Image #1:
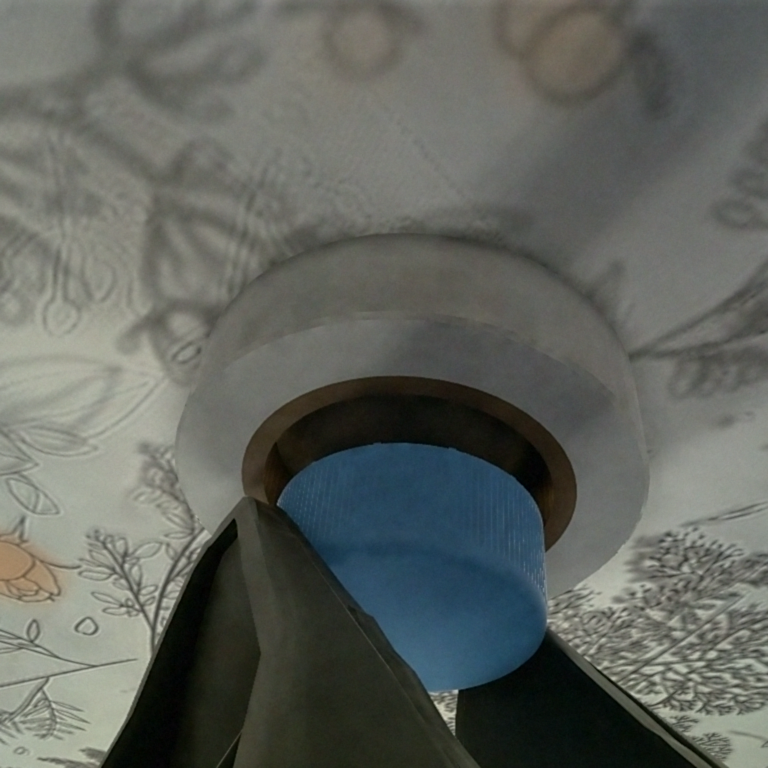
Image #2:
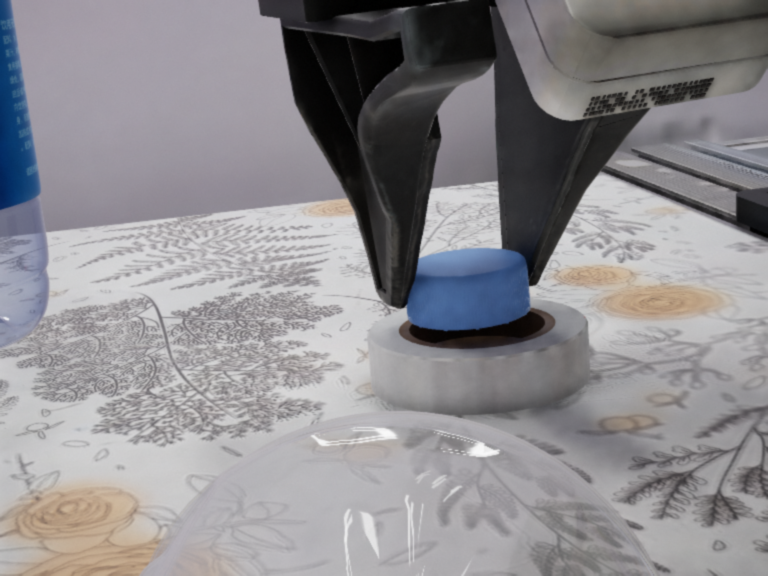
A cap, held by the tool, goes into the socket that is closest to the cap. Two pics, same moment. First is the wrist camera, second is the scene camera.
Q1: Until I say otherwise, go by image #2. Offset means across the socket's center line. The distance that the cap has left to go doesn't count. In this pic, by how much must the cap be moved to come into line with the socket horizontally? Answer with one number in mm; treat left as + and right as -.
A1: -1.8 mm

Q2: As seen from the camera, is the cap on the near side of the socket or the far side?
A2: far

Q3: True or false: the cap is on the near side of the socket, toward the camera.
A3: False

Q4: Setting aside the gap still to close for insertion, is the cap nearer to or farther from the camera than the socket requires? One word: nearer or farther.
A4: farther
